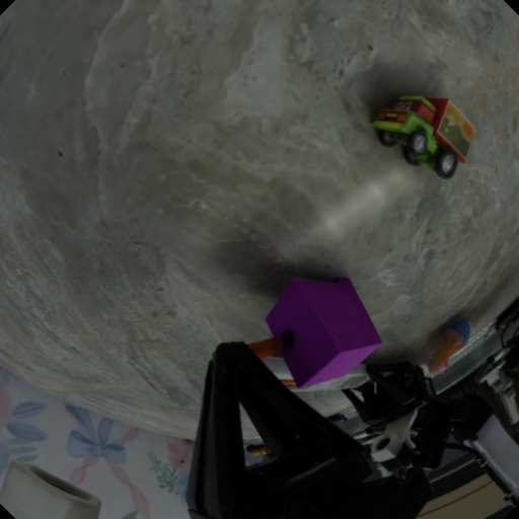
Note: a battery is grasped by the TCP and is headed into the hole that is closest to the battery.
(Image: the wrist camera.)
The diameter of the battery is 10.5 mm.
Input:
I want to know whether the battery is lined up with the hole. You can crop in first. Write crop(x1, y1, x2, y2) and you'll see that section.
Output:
crop(230, 280, 340, 390)
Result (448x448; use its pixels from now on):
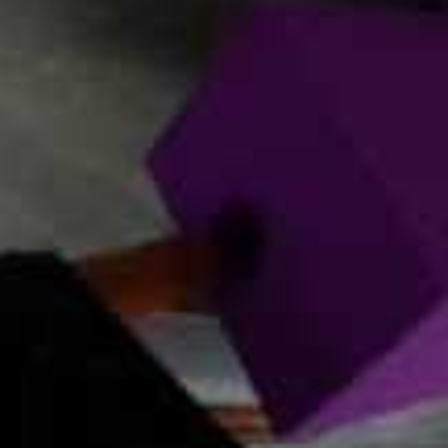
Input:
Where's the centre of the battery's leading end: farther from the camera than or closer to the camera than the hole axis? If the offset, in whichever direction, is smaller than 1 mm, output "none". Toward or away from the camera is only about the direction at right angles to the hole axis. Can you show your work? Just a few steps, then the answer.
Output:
Leading end at [197, 262], hole at [236, 243]
Gap along the axis ≈ 2.0 mm
Pushed straight in, it lands at [208, 261]
Its miss has a component of 29.3 px farther from the camera
Scale that way ≈ 4.34 px/mm
Offset = 29.3 / 4.34 = 6.8 mm
Answer: Farther
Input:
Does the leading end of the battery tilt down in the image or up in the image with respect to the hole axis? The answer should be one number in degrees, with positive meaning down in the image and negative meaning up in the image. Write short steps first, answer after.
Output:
Leading end at [197, 262]
10 mm back along its center line: [146, 277]
If it were straight, that would be at [142, 266]
The difference has a component of 11.3 px down in the image
At about 6.85 px/mm, that's 11.3 / 6.85 = 1.6 mm
Its back end leans asin(1.6 / 10) = 9° that way, so its leading end points up in the image
Answer: -9
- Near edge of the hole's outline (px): [266, 240]
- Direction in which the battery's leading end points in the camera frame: [0.77, 0.01, 0.64]
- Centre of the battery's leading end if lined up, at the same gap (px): [225, 243]
